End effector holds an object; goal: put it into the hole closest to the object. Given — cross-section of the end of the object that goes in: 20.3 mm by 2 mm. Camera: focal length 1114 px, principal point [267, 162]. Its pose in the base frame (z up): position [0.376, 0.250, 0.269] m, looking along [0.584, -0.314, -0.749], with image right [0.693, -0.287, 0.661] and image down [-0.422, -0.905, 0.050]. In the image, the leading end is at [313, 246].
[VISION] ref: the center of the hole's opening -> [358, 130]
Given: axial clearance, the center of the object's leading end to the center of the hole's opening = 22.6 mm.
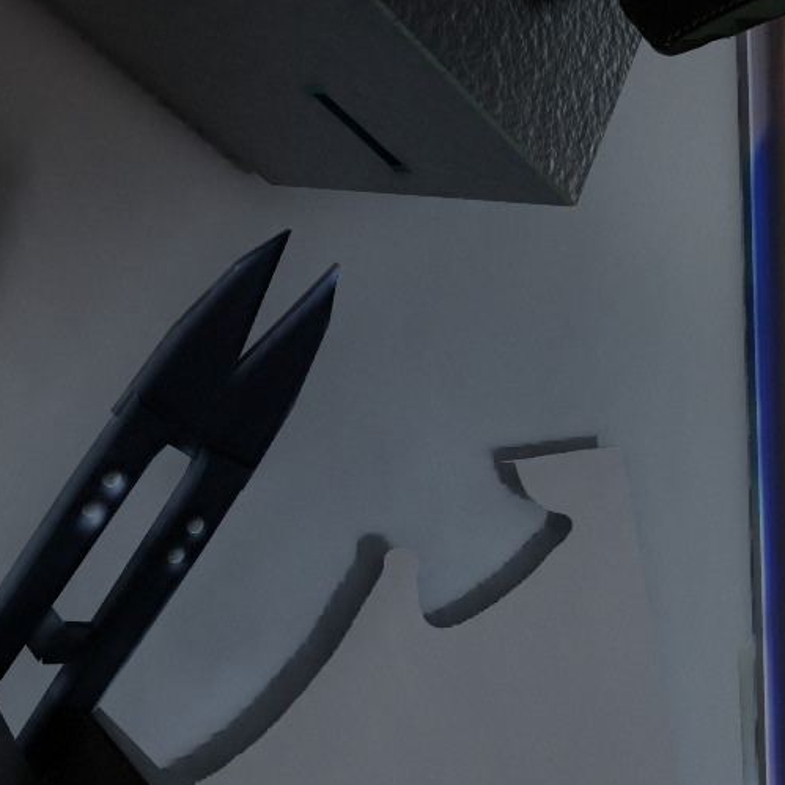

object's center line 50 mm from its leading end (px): [127, 530]
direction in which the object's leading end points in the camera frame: [0.55, -0.83, 0.11]
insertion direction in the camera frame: [0.43, -0.85, 0.32]
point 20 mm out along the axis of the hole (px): [307, 236]
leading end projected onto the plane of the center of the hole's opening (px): [372, 121]
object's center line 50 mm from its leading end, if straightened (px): [163, 563]
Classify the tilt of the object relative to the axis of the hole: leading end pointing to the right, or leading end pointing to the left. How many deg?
right, 8°
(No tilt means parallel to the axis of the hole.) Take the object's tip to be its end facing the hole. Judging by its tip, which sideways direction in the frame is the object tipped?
Right
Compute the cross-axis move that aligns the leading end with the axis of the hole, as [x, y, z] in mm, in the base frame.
[1.5, -2.3, -5.3]
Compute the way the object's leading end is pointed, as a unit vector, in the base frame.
[0.79, 0.56, 0.25]
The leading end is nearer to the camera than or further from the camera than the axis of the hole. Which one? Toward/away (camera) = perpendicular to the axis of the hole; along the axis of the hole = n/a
nearer
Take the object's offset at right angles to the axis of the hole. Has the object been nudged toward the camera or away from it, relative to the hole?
Toward it
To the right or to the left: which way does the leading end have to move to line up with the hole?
left
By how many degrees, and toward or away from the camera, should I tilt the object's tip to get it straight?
12 degrees, away from the camera.
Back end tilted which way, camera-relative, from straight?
Away from the camera.
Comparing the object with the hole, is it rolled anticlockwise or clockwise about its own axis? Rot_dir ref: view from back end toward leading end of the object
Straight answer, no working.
anticlockwise
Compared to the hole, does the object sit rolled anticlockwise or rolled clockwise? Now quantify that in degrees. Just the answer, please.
anticlockwise, 13°
